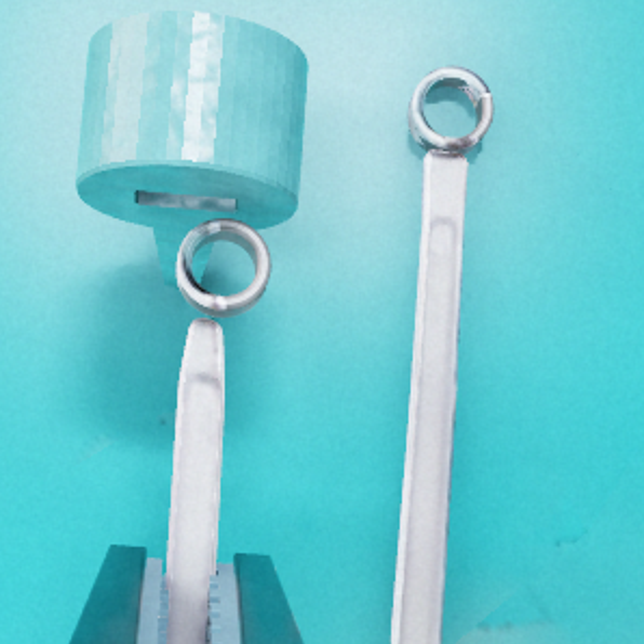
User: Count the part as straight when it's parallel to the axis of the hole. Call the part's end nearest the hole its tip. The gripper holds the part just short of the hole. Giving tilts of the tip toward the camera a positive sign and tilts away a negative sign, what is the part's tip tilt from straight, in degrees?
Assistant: -5°
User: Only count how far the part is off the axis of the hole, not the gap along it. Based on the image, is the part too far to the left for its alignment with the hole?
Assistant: No
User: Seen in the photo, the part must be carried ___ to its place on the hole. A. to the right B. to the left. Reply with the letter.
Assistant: B
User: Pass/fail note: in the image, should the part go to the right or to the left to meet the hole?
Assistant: To the left
